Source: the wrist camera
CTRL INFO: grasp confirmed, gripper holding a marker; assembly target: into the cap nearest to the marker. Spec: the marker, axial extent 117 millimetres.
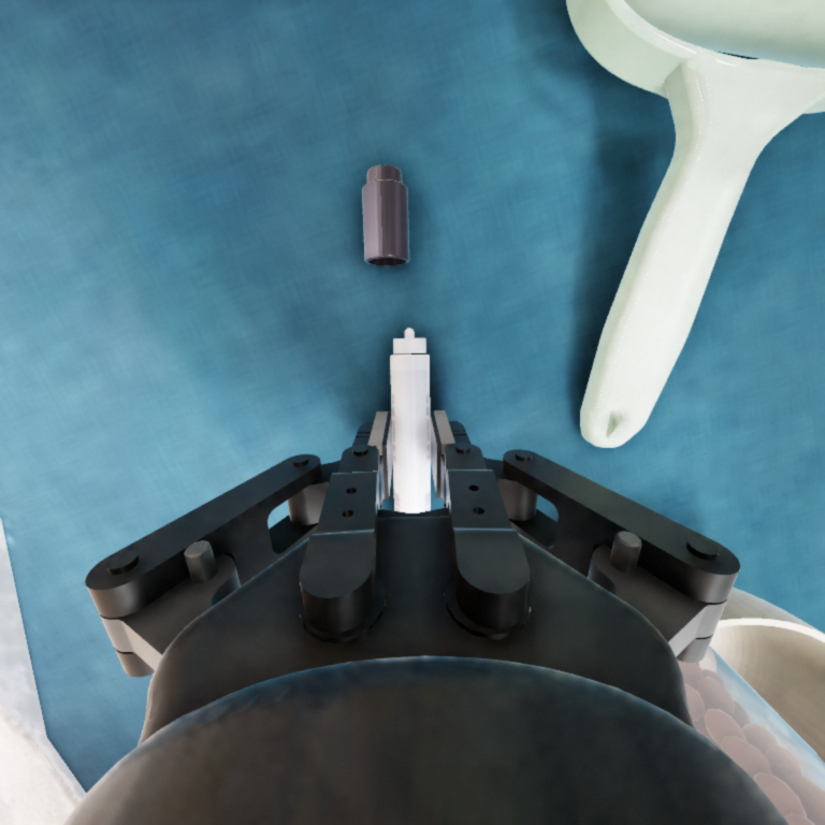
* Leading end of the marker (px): (409, 327)
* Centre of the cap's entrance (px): (387, 261)
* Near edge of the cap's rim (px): (386, 257)
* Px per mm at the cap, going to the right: 2.5
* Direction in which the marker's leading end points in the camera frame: [-0.02, -0.98, -0.17]

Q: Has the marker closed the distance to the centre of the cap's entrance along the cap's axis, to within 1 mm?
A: No
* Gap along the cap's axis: 26 mm
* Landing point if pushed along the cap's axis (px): (407, 262)

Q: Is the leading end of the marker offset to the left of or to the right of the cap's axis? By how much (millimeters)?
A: 8 mm right

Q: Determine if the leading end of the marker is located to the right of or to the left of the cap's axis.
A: Right

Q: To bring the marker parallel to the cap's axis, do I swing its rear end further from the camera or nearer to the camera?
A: Further

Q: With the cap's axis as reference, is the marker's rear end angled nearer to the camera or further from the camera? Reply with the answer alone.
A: Nearer
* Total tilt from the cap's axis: 2°
